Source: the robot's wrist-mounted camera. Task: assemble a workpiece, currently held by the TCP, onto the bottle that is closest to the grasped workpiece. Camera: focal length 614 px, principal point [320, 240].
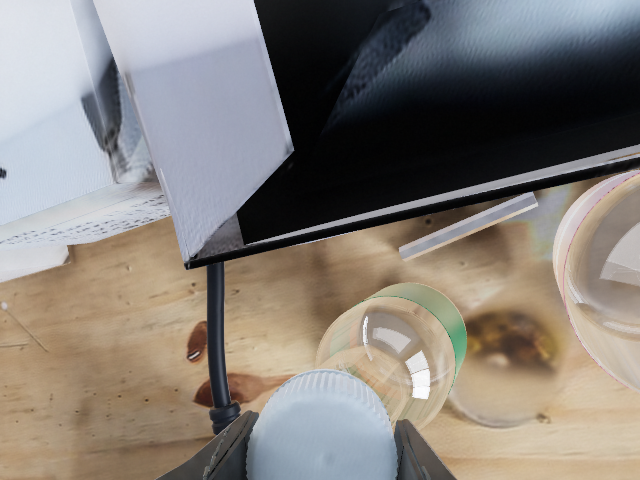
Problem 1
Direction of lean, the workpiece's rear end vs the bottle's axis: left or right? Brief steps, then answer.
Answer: Leading end at [324, 435]
20 mm back along its center line: [321, 461]
If it were straight, that would be at [294, 470]
The difference has a component of 25.3 px right
At about 4.58 px/mm, that's 25.3 / 4.58 = 5.5 mm
Its rear end leans asin(5.5 / 20) = 16° that way, so its leading end points left
Answer: Right
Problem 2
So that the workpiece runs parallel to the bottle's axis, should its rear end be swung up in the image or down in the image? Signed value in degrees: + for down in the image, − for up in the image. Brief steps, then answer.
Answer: Leading end at [324, 435]
20 mm back along its center line: [321, 461]
If it were straight, that would be at [294, 470]
The difference has a component of 11.1 px up in the image
At about 4.68 px/mm, that's 11.1 / 4.68 = 2.4 mm
Its rear end leans asin(2.4 / 20) = 7° that way, so its leading end points down in the image
Answer: 7
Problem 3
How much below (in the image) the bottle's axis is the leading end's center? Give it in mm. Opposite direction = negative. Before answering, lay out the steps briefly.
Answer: Leading end at [324, 435], bottle at [344, 410]
Gap along the axis ≈ 16.6 mm
Pushed straight on, it lands at [344, 412]
Its miss has a component of 1.6 px down in the image
Scale that way ≈ 3.69 px/mm
Offset = 1.6 / 3.69 = 0.4 mm
Answer: 0.4
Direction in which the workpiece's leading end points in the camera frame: [0.04, 0.05, 1.00]
